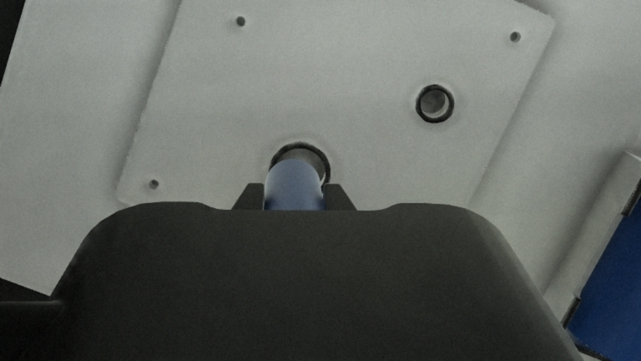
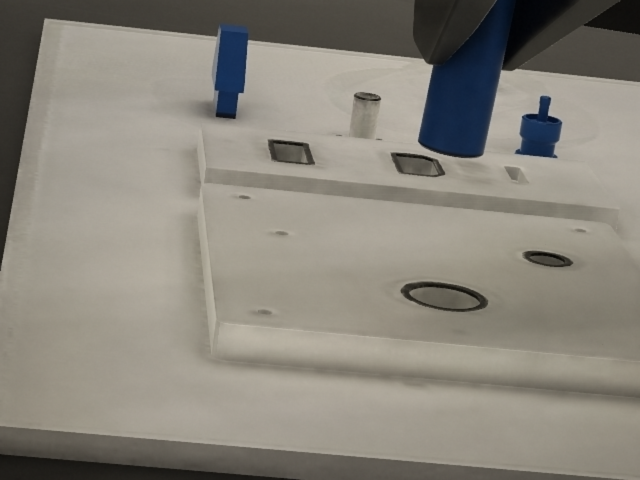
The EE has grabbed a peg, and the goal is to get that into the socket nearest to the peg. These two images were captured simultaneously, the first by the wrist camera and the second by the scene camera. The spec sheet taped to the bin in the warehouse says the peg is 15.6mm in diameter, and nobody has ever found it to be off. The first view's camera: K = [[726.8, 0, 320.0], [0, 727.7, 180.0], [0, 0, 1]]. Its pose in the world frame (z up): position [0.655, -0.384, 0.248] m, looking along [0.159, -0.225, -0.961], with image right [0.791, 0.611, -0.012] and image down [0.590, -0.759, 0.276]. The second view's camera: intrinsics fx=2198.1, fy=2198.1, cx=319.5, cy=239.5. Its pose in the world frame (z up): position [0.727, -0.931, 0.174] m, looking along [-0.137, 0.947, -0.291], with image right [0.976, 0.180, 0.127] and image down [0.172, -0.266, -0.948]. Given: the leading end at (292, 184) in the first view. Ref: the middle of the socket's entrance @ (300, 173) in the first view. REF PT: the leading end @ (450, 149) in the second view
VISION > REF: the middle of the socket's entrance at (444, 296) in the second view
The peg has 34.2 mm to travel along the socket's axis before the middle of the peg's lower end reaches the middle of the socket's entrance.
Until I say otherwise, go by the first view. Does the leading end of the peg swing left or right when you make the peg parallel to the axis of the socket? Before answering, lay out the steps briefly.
Leading end at (292, 184)
20 mm back along its center line: (293, 206)
If it were straight, that would be at (289, 206)
The difference has a component of 4.5 px right
At about 3.85 px/mm, that's 4.5 / 3.85 = 1.2 mm
Its tail end leans asin(1.2 / 20) = 3° that way, so its leading end points left
Answer: right

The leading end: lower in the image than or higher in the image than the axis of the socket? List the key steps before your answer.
Leading end at (292, 184), socket at (300, 173)
Gap along the axis ≈ 34.2 mm
Pushed straight in, it lands at (297, 155)
Its miss has a component of 17.7 px toward the top of the picture
Scale that way ≈ 2.92 px/mm
Offset = 17.7 / 2.92 = 6.1 mm
Answer: higher

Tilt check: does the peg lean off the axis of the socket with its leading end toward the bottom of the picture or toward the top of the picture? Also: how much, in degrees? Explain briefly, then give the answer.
Leading end at (292, 184)
20 mm back along its center line: (293, 206)
If it were straight, that would be at (289, 206)
The difference has a component of 0.6 px toward the bottom of the picture
At about 3.67 px/mm, that's 0.6 / 3.67 = 0.2 mm
Its tail end leans asin(0.2 / 20) = 1° that way, so its leading end points toward the top of the picture
Answer: 1° up
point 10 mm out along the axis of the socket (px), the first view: (298, 181)
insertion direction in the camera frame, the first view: [0.01, -0.28, 0.96]
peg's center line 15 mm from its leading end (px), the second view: (463, 86)
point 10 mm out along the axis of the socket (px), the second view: (450, 256)
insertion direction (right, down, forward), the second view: [-0.13, 0.95, 0.29]
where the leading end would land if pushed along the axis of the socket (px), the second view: (429, 287)
